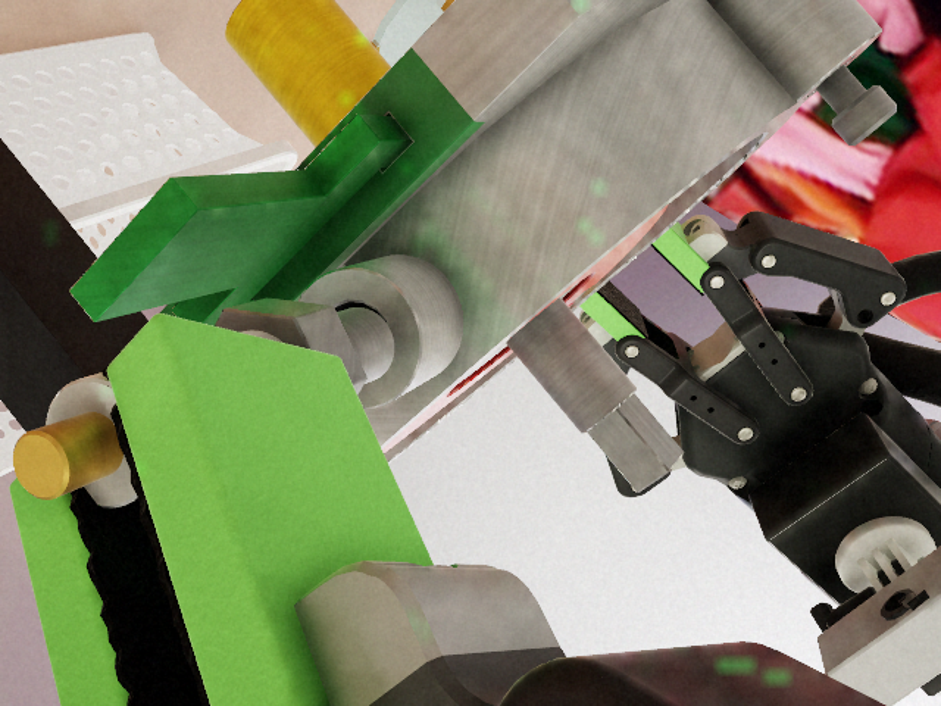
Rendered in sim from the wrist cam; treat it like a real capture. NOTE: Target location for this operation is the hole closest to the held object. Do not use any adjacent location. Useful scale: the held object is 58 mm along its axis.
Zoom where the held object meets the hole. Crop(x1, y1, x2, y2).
crop(300, 250, 480, 430)
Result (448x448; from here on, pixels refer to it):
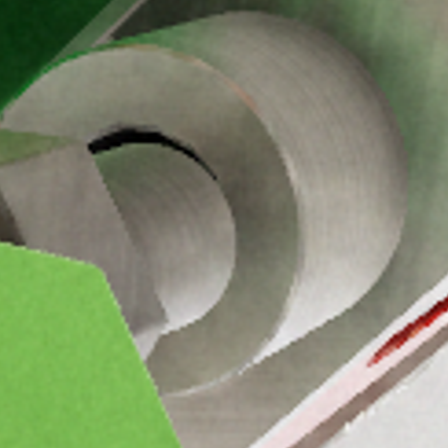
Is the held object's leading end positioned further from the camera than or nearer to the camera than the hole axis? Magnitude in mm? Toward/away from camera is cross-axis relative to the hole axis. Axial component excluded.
3.5 mm nearer
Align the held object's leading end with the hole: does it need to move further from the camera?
Yes
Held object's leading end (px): (154, 234)
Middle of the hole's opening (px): (136, 223)
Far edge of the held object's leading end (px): (78, 262)
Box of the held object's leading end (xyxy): [71, 141, 239, 327]
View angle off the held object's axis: 30 degrees
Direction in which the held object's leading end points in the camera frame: [0.37, -0.18, 0.91]
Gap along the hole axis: 5.4 mm
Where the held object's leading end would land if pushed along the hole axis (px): (196, 219)
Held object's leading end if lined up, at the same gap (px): (93, 238)
